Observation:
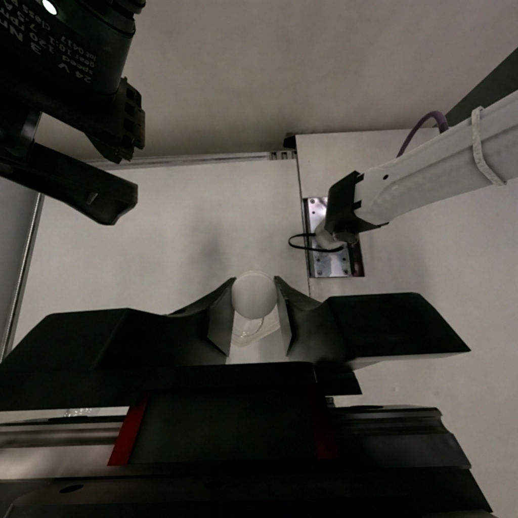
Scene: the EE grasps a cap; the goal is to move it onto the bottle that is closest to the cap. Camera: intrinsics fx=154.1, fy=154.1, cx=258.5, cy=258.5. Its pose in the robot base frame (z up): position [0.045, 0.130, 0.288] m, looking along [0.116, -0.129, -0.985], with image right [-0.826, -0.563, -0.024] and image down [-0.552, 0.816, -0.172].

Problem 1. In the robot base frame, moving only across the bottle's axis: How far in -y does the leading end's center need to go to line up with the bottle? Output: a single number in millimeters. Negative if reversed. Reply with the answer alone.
-25.6
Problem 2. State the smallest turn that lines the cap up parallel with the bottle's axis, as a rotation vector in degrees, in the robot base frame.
[9, 7, 0]
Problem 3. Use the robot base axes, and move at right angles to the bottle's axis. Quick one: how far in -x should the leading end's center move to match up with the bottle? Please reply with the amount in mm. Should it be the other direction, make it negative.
3.4
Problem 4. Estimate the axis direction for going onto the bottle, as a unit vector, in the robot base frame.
[0.00, 0.00, -1.00]
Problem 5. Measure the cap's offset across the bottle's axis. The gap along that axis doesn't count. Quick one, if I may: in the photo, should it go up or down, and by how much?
Down, 23.1 mm
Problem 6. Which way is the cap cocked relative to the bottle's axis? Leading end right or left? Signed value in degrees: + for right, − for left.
-1
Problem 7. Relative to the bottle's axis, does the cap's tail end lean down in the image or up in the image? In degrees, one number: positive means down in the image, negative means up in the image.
11
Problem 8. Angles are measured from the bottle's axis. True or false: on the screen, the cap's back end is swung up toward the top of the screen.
False
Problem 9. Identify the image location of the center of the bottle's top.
[242, 317]
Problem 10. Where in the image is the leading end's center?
[254, 292]
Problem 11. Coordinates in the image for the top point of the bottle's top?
[242, 298]
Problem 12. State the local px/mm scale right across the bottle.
1.1
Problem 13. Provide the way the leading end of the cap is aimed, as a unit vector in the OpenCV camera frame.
[0.01, -0.02, 1.00]
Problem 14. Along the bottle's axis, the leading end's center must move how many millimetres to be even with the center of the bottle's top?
Unclear when looking along the axis: about 6 to 22 mm. A look from the side would settle it.
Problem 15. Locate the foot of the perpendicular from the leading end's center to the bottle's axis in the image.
[240, 319]
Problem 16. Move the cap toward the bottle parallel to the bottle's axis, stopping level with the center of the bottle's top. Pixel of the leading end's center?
[254, 292]
